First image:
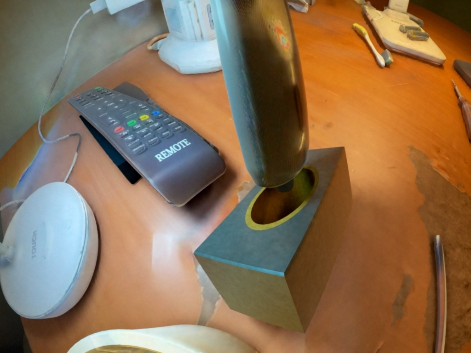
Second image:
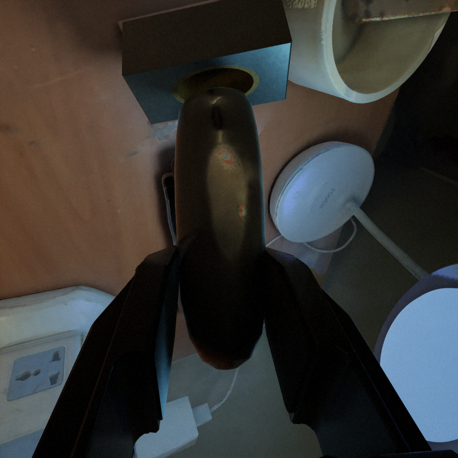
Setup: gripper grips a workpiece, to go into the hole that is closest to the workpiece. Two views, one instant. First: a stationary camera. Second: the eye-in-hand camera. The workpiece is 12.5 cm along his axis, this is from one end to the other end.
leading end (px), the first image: x=284, y=188
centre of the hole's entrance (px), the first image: x=284, y=192
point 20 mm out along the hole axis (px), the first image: x=269, y=144
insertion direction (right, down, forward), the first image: [0.35, 0.86, 0.36]
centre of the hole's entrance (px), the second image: x=215, y=87
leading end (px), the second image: x=214, y=89
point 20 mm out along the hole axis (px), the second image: x=219, y=119
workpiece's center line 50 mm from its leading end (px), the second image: x=218, y=169
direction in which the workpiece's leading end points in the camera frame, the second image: [-0.05, -0.90, 0.44]
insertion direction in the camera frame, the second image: [-0.12, -0.95, 0.30]
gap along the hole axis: 1.5 mm
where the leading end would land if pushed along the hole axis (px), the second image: x=214, y=87
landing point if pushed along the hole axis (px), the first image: x=285, y=191
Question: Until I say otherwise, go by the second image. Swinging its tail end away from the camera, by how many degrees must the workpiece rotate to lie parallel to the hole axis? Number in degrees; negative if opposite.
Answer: 9
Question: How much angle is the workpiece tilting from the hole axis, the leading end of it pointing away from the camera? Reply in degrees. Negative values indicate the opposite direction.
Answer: 9
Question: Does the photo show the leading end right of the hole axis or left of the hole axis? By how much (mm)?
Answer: left, 0.7 mm
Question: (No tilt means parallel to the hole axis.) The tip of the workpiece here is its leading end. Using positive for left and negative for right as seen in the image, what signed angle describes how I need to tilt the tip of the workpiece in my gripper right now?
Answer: 3°
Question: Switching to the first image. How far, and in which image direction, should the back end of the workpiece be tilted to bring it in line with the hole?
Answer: 9° to the left
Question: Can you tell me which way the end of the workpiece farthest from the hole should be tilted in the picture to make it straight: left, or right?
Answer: Left
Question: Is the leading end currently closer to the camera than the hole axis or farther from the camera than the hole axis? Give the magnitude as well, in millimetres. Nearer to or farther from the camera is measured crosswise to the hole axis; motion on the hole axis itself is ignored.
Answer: farther, 0.5 mm
